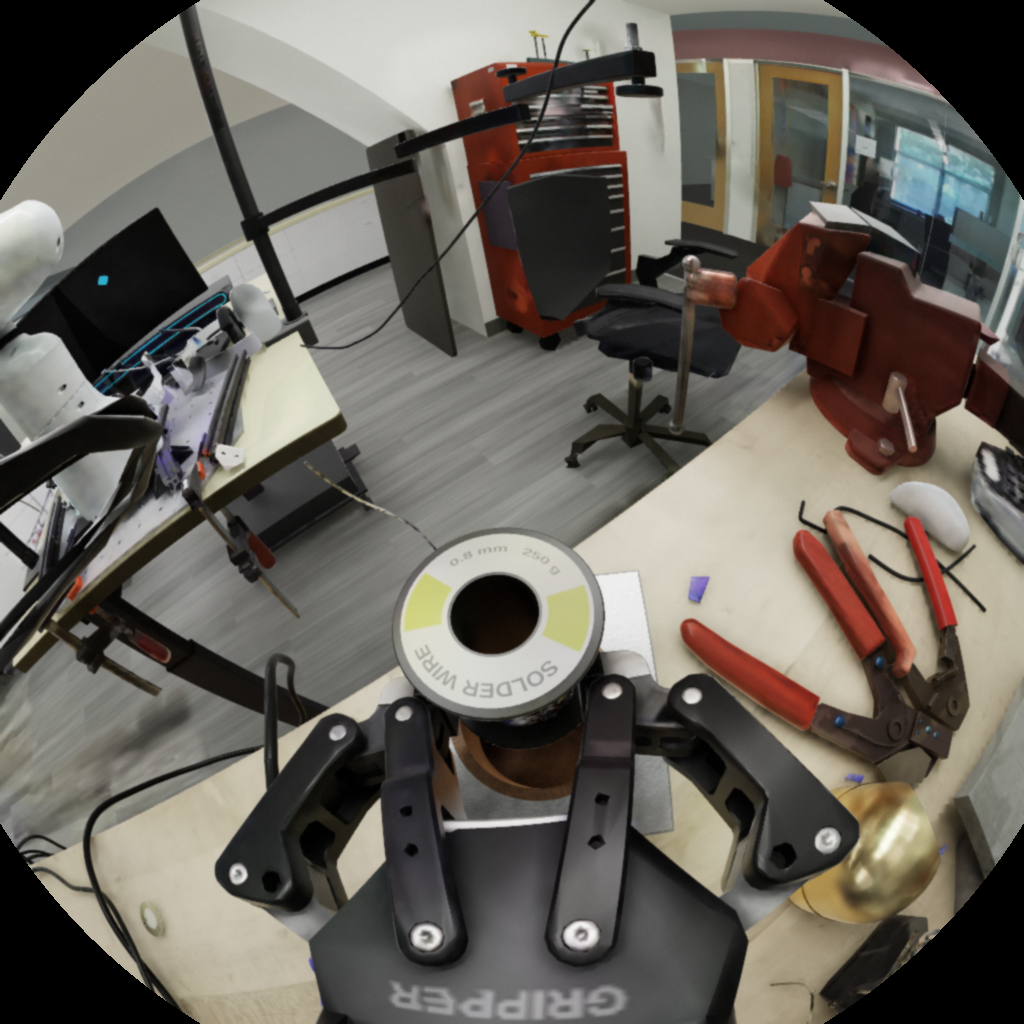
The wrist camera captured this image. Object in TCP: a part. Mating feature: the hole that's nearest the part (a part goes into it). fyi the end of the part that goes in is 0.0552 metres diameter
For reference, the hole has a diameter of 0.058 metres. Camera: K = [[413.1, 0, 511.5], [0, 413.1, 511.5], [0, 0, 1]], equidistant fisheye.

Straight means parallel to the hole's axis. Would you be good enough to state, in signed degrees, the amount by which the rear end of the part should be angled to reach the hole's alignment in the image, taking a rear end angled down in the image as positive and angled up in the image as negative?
+2°
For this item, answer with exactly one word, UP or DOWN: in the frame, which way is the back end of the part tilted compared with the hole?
UP
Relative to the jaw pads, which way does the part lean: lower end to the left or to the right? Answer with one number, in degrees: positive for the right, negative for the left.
-1
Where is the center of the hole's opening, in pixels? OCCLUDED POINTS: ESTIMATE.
(538, 711)
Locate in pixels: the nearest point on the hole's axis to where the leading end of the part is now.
(537, 709)
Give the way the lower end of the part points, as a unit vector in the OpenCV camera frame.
[0.14, 0.64, 0.76]
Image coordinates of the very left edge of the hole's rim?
(459, 712)
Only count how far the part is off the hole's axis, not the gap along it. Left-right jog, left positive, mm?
-5.1 mm
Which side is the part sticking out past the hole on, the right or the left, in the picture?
left
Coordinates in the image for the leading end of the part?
(522, 677)
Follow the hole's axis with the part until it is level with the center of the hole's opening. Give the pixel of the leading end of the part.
(523, 679)
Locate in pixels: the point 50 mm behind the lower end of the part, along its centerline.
(500, 620)
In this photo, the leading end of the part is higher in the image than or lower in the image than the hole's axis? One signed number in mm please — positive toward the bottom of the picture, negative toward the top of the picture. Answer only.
-12.6
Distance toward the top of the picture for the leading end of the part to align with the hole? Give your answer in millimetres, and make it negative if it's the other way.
-12.6
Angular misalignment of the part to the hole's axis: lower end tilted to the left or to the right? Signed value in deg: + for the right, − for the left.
0
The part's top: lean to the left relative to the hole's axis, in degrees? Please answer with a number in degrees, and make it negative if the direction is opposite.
0
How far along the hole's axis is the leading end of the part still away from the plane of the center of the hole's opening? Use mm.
Hard to tell from nearly end-on: probably 0 to 12 mm. A look from the side would help.
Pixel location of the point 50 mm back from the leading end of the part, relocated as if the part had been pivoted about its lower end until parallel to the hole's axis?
(498, 626)
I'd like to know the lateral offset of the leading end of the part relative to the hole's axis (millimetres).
13.6 mm
